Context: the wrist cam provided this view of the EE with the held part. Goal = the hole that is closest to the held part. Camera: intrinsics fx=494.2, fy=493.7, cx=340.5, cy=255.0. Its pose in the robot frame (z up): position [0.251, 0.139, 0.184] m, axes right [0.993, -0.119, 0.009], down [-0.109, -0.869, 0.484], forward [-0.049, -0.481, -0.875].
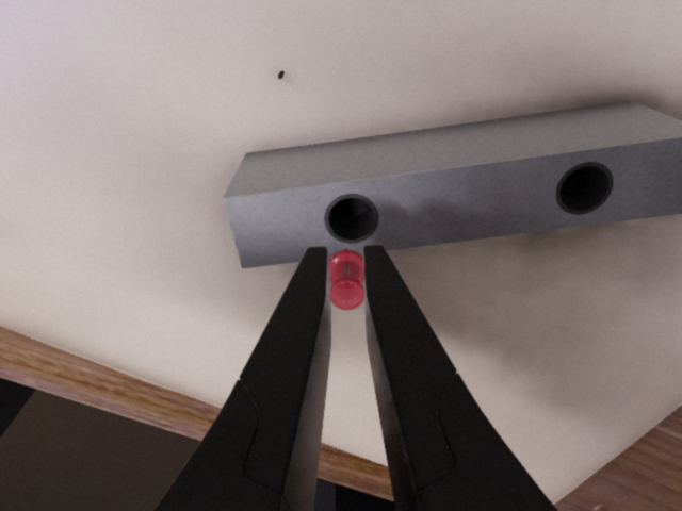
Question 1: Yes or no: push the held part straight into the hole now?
No. Tilt the held part's back end 5° away from the viewer, pivoting on its leading end. Shift the held part 2 mm to the right. Then push it straight in.
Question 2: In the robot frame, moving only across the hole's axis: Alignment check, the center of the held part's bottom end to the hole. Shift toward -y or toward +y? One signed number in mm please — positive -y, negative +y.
-1
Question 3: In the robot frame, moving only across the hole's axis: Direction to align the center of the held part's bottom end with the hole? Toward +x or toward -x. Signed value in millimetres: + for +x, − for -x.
2
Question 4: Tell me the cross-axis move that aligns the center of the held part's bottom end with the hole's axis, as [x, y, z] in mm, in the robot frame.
[1.8, 0.6, 0.0]
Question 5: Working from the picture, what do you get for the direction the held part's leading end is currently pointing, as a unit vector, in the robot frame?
[0.00, -0.09, -1.00]
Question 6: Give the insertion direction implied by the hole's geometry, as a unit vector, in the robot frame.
[0.00, 0.00, -1.00]
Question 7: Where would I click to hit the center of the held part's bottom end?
(346, 247)
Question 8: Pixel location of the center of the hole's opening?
(351, 219)
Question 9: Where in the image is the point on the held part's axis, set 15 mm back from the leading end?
(346, 274)
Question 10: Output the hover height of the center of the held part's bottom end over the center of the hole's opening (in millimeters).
15
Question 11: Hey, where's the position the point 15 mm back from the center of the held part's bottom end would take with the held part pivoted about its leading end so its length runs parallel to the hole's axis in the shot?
(347, 280)
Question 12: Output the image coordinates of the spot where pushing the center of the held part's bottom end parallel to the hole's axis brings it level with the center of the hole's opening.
(345, 221)
